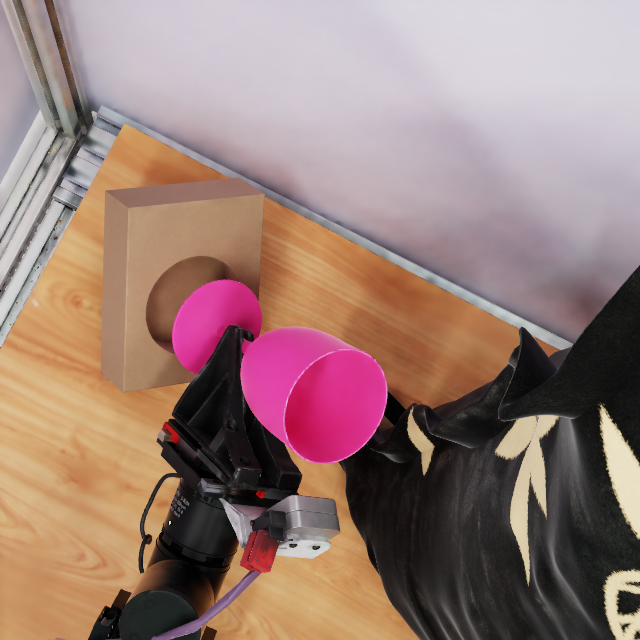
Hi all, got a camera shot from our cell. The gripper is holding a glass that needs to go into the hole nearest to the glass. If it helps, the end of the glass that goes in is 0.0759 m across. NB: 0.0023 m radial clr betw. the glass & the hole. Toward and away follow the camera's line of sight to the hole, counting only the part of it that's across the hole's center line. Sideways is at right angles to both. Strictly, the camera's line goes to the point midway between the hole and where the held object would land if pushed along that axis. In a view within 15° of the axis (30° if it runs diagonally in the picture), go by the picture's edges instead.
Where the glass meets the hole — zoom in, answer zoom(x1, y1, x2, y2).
zoom(100, 170, 380, 450)
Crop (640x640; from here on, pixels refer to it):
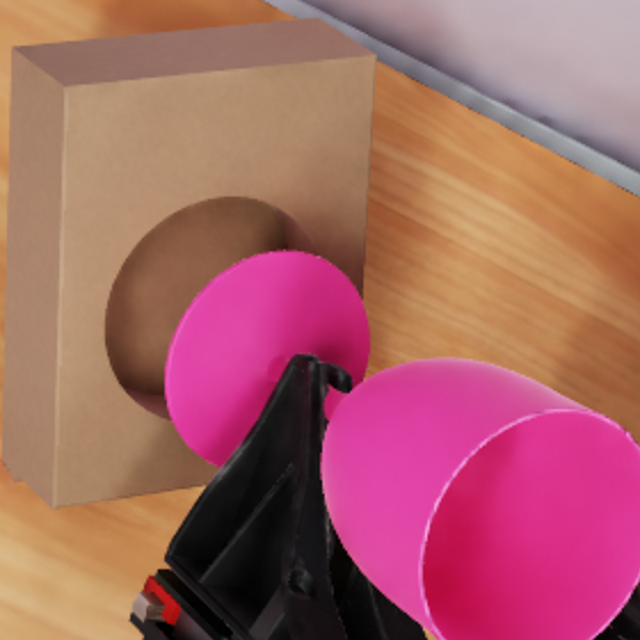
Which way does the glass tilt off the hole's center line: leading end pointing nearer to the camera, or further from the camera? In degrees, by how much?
Nearer, 1 degree
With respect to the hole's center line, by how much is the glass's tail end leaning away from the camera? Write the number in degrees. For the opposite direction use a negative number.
+1
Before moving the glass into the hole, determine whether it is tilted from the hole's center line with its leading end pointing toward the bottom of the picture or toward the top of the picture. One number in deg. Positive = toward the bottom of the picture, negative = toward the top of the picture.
+3
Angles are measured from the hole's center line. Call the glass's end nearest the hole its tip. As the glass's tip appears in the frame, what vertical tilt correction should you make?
Tip tilted up
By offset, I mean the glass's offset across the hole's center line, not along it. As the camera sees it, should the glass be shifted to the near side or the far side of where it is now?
the near side
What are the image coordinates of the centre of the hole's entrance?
(215, 310)
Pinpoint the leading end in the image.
(266, 360)
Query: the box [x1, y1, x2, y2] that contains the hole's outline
[104, 197, 323, 422]
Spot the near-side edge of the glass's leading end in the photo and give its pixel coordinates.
(191, 299)
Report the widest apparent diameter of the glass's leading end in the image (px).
233 px
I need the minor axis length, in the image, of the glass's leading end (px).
189 px
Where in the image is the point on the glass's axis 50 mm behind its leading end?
(343, 410)
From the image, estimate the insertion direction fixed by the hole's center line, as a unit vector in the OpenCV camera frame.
[-0.49, -0.35, 0.80]
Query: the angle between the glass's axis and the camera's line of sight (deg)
35 degrees
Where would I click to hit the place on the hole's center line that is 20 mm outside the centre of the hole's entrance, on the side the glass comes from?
(241, 331)
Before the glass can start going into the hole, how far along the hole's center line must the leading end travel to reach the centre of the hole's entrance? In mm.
37 mm
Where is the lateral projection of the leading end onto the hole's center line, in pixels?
(264, 350)
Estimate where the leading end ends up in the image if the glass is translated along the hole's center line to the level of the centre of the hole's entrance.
(217, 321)
